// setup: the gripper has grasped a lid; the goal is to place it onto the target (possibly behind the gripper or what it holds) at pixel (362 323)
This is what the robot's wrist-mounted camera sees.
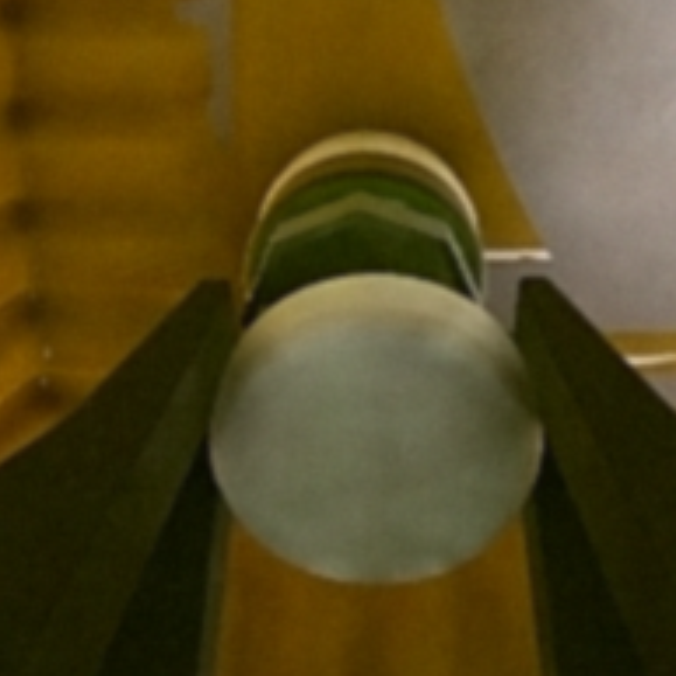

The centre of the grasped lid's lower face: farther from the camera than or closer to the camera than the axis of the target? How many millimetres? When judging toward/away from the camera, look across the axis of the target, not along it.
farther, 5.4 mm
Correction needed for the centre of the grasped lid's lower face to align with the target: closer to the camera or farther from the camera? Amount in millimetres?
closer, 5.4 mm
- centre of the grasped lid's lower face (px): (376, 415)
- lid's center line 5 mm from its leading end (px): (375, 440)
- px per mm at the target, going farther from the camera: 8.0
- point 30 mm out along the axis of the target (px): (354, 470)
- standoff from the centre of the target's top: 11.4 mm
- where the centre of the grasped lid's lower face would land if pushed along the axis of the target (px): (377, 365)
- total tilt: 0°
